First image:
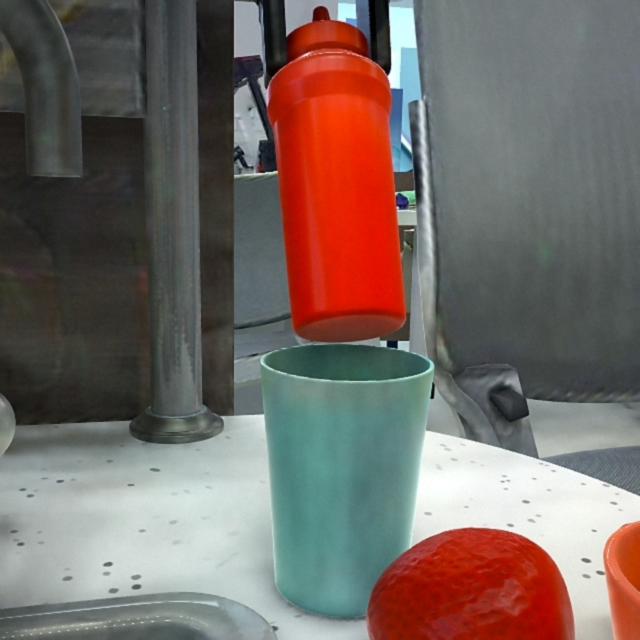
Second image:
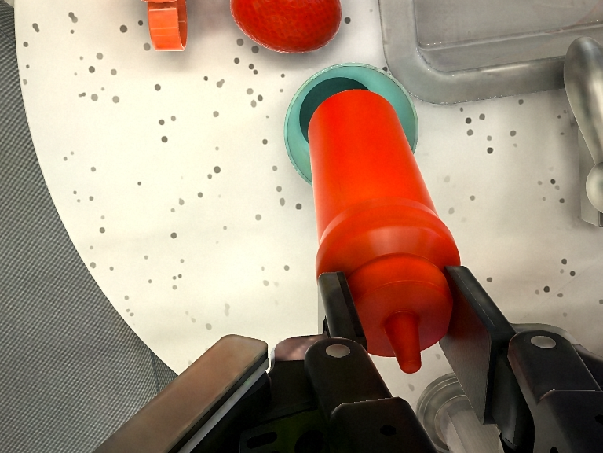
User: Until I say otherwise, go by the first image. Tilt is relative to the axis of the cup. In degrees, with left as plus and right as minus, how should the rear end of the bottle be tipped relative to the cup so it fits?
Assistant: -7°
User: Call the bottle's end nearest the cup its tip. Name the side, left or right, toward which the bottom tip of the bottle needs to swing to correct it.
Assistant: left
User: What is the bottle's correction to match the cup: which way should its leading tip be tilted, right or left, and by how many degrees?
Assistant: Left, 7 degrees
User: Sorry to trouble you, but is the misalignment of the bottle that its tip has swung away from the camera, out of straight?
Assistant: No
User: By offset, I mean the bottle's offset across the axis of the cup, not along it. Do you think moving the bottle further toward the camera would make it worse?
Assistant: Yes
